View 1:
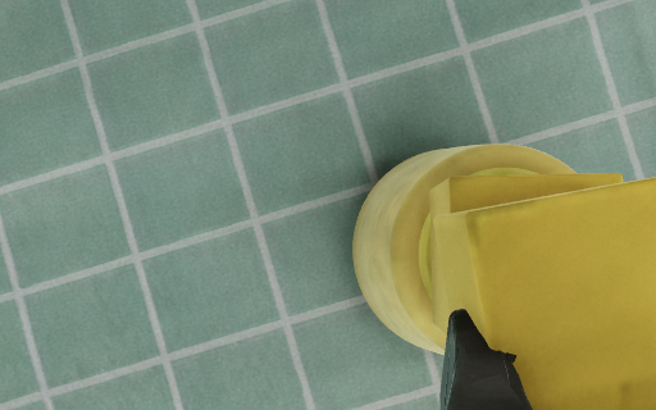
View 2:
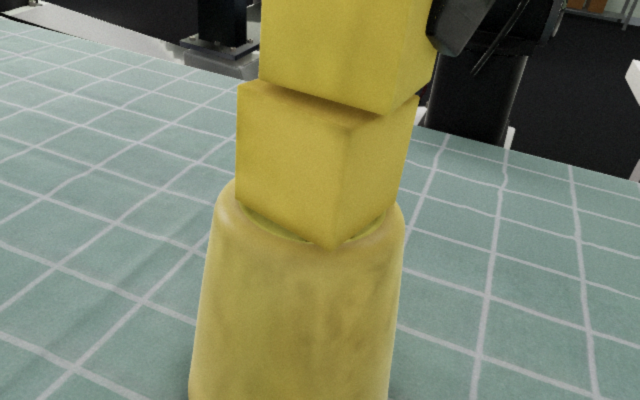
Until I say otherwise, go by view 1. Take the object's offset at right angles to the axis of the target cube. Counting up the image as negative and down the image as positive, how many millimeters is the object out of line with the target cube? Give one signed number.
+5.5 mm
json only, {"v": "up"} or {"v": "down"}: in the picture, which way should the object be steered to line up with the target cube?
{"v": "up"}
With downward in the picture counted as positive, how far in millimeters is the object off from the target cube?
+5.5 mm
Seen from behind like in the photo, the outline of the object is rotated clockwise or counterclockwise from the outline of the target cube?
counterclockwise
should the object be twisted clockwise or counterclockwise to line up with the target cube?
clockwise
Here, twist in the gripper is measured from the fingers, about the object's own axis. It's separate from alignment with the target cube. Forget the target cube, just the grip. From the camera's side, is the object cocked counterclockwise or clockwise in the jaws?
counterclockwise
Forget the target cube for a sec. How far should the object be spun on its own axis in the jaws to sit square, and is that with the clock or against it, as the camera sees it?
11.8 degrees with the clock
